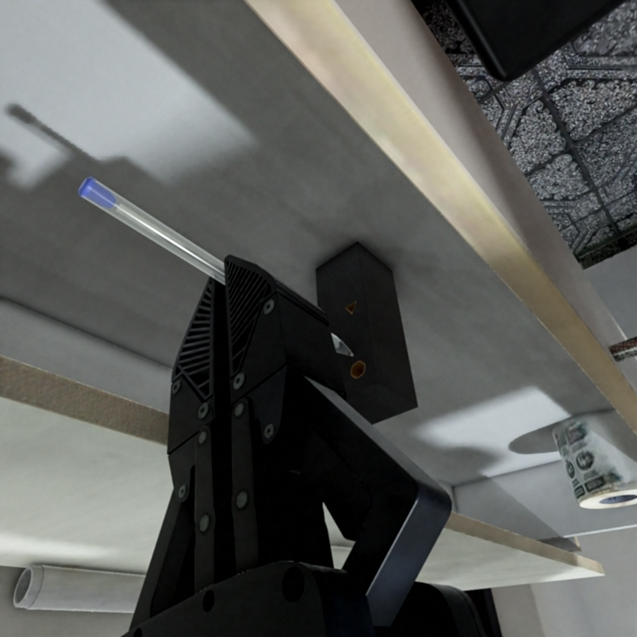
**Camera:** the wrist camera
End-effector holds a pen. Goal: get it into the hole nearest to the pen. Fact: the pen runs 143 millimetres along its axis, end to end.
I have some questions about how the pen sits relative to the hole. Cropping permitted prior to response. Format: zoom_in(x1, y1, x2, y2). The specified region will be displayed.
zoom_in(320, 310, 420, 410)
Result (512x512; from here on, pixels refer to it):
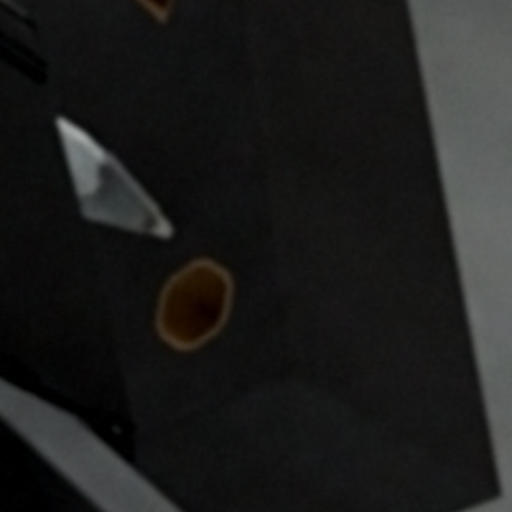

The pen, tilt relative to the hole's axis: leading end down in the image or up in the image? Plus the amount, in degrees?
1° down

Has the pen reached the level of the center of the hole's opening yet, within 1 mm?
no
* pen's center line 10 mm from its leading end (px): (104, 191)
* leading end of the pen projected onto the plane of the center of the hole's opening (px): (251, 282)
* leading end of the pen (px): (168, 231)

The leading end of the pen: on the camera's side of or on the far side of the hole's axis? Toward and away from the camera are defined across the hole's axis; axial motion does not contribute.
camera's side

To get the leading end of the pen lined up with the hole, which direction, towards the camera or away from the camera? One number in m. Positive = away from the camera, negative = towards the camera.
0.0058
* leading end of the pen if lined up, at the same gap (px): (109, 255)
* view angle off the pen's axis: 48°
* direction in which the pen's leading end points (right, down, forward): [0.68, 0.45, 0.59]
